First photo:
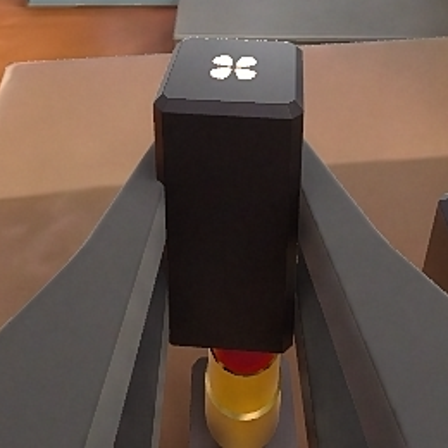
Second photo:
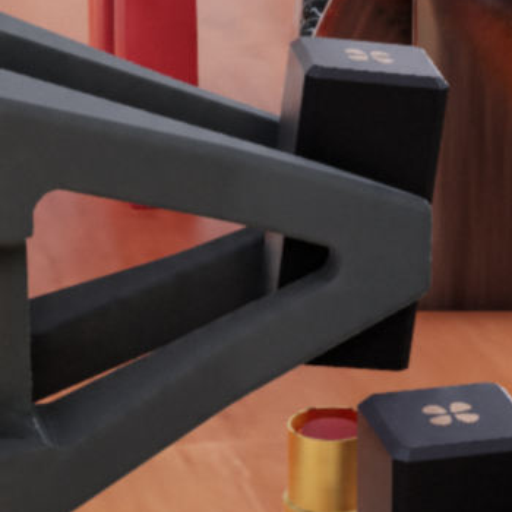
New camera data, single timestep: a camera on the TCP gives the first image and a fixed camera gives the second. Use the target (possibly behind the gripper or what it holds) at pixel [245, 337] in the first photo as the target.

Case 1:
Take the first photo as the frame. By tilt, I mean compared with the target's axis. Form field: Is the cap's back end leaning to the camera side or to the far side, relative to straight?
The back end leans 7° to the far side.
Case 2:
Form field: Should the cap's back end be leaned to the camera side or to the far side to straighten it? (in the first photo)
The back end should be leaned 7° to the camera side.
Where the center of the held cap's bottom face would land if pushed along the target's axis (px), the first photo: (232, 335)
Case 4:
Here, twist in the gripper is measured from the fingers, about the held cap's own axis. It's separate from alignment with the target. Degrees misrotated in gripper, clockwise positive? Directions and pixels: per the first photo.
+7°
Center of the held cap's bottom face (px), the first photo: (233, 292)
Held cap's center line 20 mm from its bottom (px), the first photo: (233, 198)
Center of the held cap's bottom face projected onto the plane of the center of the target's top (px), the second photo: (330, 417)
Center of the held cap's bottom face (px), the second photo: (330, 342)
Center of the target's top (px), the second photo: (331, 423)
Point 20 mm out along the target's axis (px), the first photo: (248, 263)
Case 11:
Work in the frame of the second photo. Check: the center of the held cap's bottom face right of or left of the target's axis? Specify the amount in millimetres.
0.2 mm left
